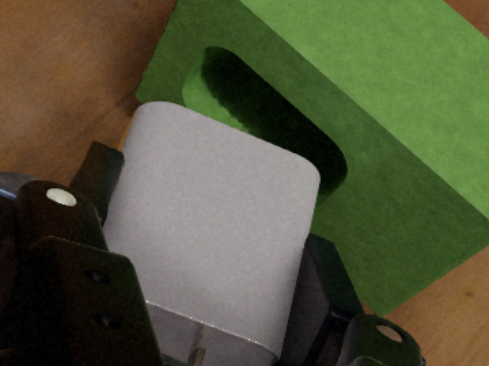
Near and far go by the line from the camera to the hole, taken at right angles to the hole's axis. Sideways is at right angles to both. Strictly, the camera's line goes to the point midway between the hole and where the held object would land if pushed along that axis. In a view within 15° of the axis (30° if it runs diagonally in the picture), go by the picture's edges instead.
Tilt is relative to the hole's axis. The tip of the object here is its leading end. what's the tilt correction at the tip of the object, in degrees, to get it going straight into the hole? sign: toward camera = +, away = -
+2.3°
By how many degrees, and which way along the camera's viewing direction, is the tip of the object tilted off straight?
2.3° away from the camera
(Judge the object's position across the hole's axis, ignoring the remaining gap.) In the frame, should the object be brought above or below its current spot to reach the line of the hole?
Below
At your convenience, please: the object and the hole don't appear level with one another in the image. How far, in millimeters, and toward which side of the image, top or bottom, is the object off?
Toward the top, 1.5 mm
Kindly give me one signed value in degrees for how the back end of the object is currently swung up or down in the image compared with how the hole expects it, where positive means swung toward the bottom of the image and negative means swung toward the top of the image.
+24.2°
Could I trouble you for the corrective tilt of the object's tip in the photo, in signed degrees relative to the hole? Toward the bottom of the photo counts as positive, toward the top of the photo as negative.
+24.2°
